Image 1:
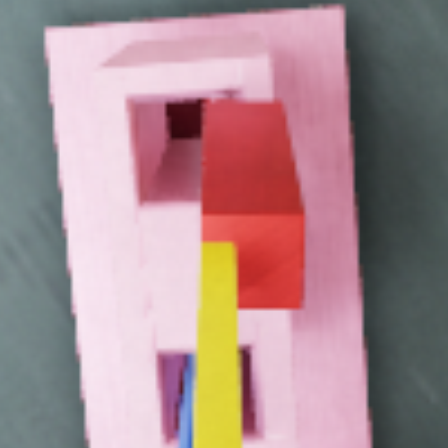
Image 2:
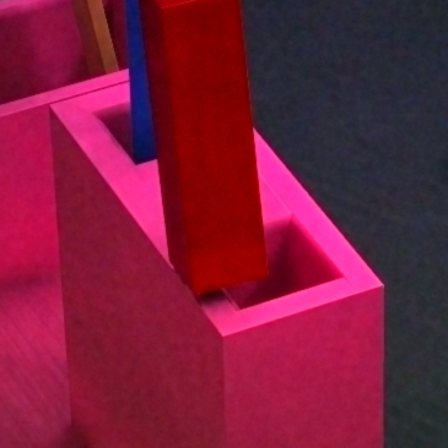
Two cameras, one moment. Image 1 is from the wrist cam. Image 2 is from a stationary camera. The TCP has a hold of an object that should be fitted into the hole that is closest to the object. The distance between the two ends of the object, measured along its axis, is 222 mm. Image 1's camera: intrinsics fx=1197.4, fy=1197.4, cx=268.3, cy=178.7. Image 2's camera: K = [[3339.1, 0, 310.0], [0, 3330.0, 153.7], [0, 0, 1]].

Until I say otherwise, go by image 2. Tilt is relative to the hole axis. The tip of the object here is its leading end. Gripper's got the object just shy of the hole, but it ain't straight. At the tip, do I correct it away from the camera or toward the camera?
Away

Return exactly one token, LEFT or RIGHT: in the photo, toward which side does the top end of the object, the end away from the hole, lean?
LEFT

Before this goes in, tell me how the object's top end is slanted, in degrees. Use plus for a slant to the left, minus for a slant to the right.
+4°

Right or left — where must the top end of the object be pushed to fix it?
It must be pushed to the right.

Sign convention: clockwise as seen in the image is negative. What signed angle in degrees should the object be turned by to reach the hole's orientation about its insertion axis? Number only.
5

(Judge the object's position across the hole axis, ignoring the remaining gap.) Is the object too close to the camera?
Yes.

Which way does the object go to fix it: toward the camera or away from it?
Away from the camera, 6 mm.

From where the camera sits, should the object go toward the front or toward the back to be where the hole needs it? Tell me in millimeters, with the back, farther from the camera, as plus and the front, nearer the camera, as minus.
+6 mm

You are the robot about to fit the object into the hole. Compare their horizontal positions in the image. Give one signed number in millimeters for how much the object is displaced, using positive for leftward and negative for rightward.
+9 mm

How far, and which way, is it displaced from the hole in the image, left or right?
9 mm left
